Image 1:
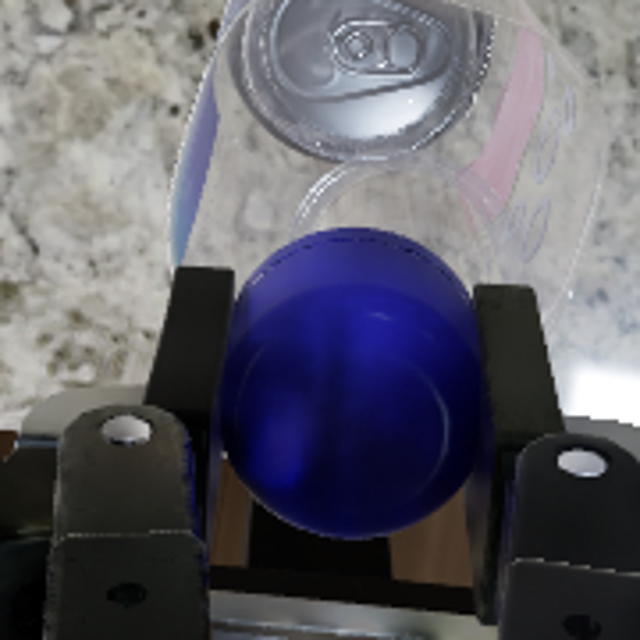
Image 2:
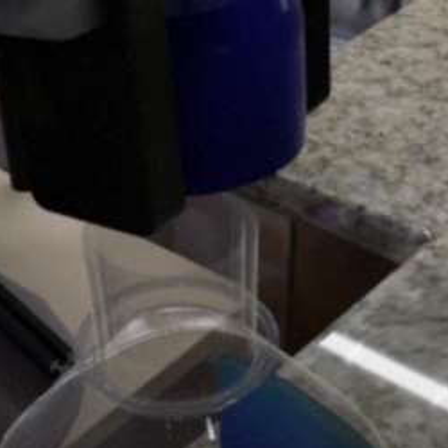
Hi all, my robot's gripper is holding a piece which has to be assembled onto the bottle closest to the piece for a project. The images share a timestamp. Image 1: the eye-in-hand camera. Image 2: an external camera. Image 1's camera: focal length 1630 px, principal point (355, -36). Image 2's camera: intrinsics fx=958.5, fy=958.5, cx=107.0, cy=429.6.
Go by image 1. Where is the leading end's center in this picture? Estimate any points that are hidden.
(354, 347)

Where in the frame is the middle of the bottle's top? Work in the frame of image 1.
(408, 317)

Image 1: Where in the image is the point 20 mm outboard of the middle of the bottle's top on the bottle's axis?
(418, 380)

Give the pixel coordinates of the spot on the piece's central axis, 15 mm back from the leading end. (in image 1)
(352, 406)

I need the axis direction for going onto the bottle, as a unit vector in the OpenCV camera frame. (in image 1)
[-0.02, -0.14, 0.99]

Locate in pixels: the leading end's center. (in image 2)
(193, 142)

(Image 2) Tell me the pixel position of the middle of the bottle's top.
(168, 229)

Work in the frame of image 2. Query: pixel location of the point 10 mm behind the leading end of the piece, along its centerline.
(189, 72)

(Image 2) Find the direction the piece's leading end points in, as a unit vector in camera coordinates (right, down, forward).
[0.12, 0.73, 0.67]

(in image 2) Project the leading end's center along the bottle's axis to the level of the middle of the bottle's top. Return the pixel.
(195, 204)

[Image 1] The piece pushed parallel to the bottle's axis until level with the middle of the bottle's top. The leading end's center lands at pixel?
(352, 317)

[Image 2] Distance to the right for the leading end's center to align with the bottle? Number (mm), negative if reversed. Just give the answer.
-4.0

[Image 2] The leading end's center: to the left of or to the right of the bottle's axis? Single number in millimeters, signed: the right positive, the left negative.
4.0

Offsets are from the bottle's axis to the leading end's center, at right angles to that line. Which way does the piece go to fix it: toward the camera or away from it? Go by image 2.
Toward the camera, 5.8 mm.

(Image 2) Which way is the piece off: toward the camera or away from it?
Away from the camera, 5.8 mm.

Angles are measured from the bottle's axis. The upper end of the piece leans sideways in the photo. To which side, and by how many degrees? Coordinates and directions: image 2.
Left, 2°

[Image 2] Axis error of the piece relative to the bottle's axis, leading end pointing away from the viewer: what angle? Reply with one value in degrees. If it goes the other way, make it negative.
-3

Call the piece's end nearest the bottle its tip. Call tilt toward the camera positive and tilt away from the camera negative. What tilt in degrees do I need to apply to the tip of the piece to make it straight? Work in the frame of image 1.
-3°

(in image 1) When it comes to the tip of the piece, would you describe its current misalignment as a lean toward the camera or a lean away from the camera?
Toward
